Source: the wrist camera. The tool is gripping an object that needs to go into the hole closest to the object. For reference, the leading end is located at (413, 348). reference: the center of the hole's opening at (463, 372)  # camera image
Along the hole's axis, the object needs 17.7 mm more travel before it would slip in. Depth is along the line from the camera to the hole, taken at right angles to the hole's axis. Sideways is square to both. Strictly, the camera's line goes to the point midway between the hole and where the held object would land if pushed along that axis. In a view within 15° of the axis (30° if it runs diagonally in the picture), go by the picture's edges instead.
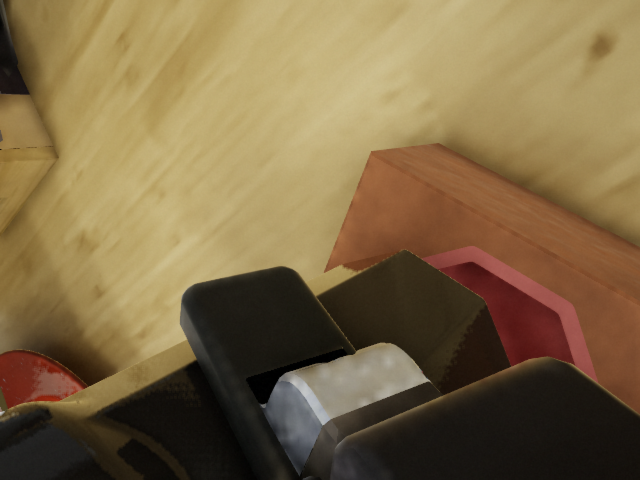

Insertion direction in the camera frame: [0.59, -0.18, 0.79]
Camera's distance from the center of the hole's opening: 16.3 cm
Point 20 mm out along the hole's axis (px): (431, 403)
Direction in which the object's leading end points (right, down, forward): [0.65, -0.36, 0.67]
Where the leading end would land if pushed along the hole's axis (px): (443, 326)
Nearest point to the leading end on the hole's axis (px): (435, 399)
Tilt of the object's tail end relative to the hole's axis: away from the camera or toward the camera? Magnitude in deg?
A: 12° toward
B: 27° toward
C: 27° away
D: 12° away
D
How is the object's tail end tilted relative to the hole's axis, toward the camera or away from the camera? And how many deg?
12° away
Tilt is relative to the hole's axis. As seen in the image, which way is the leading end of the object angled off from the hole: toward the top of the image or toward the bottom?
top
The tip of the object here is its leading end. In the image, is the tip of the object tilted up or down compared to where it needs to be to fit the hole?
up
